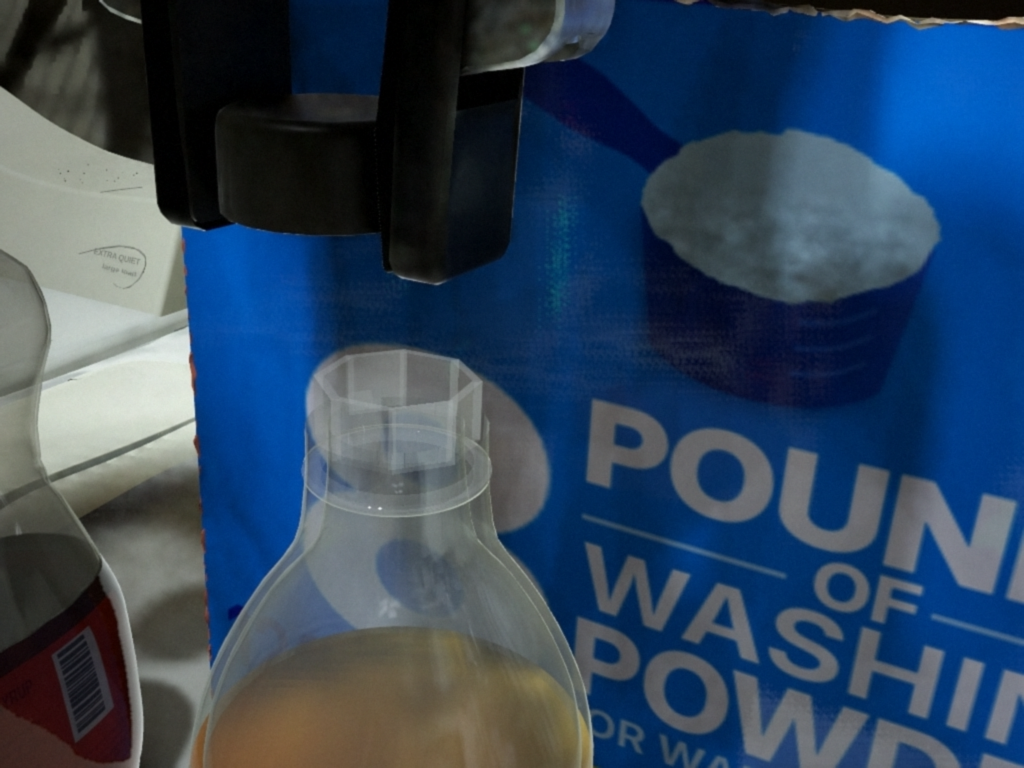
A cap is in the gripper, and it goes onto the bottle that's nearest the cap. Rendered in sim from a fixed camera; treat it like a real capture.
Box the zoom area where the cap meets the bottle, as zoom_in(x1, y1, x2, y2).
zoom_in(10, 70, 580, 640)
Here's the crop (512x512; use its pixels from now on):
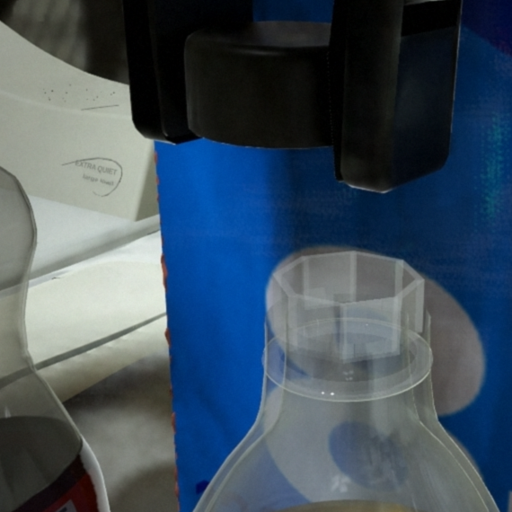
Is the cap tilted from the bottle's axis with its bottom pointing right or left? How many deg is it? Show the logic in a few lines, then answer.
Bottom at (291, 124)
10 mm back along its center line: (289, 56)
If it were straight, that would be at (290, 56)
The difference has a component of 1.7 px left
At about 6.97 px/mm, that's 1.7 / 6.97 = 0.2 mm
Its upper end leans asin(0.2 / 10) = 1° that way, so its bottom points right
=> right, 1°
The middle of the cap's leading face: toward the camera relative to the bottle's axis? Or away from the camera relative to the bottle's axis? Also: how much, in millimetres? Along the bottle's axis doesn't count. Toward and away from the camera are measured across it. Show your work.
Bottom at (291, 124), bottle at (348, 275)
Gap along the axis ≈ 25.6 mm
Pushed straight on, it lands at (293, 281)
Its miss has a component of 5.7 px toward the camera
Scale that way ≈ 2.38 px/mm
Offset = 5.7 / 2.38 = 2.4 mm
=> toward, 2.4 mm
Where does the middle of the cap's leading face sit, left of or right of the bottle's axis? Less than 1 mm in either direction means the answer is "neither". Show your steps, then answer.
Bottom at (291, 124), bottle at (348, 275)
Gap along the axis ≈ 25.6 mm
Pushed straight on, it lands at (293, 281)
Its miss has a component of 54.7 px left
Scale that way ≈ 6.22 px/mm
Offset = 54.7 / 6.22 = 8.8 mm
=> left
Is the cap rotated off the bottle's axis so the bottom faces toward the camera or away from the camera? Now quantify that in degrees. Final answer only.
0°
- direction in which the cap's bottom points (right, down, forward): [-0.03, 0.92, 0.38]
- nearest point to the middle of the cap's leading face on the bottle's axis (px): (350, 121)
